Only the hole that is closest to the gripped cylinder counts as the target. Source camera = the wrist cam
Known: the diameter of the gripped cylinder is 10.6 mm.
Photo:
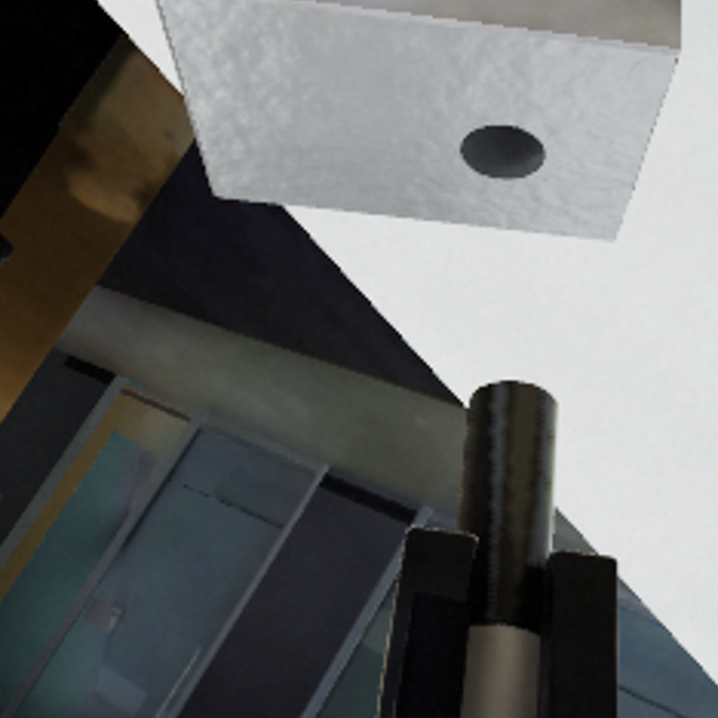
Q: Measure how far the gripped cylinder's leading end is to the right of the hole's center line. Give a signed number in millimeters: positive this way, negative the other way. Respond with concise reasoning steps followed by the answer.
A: Leading end at (513, 404), hole at (502, 153)
Gap along the axis ≈ 37.5 mm
Pushed straight in, it lands at (531, 137)
Its miss has a component of 27.5 px right
Scale that way ≈ 7.68 px/mm
Offset = 27.5 / 7.68 = 3.6 mm
=> 3.6

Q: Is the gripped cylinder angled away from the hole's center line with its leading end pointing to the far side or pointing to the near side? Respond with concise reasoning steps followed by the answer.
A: If it were straight, the gripped cylinder would be seen about 66° from end-on
It's seen about 58° from end-on
Its back end leans 66 - 58 = 8° to the near side, so its leading end points to the far side
=> Far side

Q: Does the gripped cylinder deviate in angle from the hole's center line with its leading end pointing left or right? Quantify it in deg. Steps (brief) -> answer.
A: Leading end at (513, 404)
30 mm back along its center line: (496, 647)
If it were straight, that would be at (496, 657)
The difference has a component of 1.7 px left
At about 9.4 px/mm, that's 1.7 / 9.4 = 0.2 mm
Its back end leans asin(0.2 / 30) = 0° that way
=> 0°

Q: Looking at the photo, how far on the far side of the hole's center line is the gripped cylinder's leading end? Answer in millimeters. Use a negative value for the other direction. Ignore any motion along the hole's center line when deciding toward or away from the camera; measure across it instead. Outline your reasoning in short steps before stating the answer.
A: Leading end at (513, 404), hole at (502, 153)
Gap along the axis ≈ 37.5 mm
Pushed straight in, it lands at (531, 137)
Its miss has a component of 18.1 px to the near side
Scale that way ≈ 4.96 px/mm
Offset = 18.1 / 4.96 = 3.6 mm
=> -3.6

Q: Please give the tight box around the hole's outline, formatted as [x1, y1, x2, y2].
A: [460, 124, 545, 179]

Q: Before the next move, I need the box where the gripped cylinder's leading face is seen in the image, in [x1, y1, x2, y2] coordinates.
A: [468, 378, 558, 427]

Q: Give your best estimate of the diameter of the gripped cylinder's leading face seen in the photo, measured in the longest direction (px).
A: 90 px

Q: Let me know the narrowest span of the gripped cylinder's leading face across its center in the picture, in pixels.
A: 48 px

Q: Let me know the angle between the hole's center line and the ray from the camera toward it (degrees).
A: 53°
